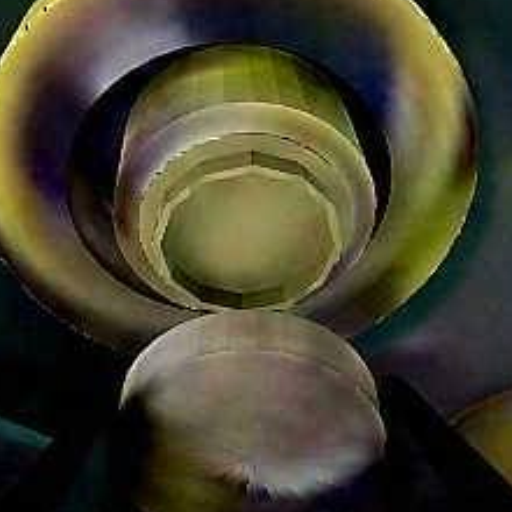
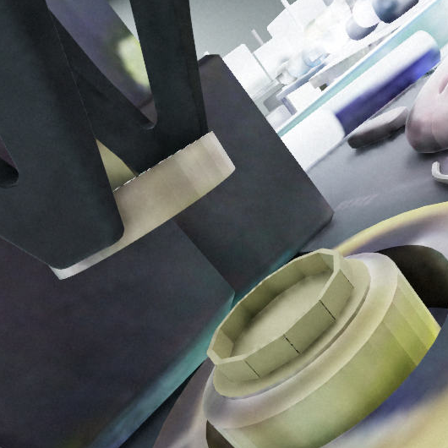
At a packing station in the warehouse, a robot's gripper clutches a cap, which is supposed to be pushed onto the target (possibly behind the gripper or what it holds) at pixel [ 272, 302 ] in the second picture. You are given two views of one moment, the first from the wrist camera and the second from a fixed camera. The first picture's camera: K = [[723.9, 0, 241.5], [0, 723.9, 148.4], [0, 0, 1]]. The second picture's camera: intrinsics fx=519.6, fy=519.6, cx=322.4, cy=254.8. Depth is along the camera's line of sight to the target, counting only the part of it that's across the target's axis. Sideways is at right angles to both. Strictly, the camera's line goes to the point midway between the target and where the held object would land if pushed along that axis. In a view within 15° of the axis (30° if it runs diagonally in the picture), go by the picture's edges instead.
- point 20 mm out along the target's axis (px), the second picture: (209, 227)
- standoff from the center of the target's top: 27.6 mm
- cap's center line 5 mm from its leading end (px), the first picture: (249, 438)
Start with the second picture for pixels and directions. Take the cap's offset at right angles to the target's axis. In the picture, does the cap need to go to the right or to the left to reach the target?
It needs to go to the right.
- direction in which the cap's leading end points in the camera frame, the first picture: [0.00, -0.44, 0.90]
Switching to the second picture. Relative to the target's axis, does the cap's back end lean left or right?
right
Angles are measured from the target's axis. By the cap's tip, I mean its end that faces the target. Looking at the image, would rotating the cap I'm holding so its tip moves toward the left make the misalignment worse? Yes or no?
Yes
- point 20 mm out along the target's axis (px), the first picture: (256, 326)
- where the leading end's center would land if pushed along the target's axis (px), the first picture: (240, 291)
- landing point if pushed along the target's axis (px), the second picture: (236, 317)
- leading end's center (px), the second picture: (150, 219)
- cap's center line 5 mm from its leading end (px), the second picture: (135, 198)
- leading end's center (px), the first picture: (249, 412)
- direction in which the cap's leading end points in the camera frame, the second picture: [0.49, 0.81, 0.30]
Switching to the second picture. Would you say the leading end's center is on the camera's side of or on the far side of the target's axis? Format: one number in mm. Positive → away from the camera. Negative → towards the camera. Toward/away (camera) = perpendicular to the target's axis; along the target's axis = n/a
7.7
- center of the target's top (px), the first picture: (248, 245)
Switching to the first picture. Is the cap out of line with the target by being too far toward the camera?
No
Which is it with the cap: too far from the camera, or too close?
Too far from the camera, 10.7 mm.
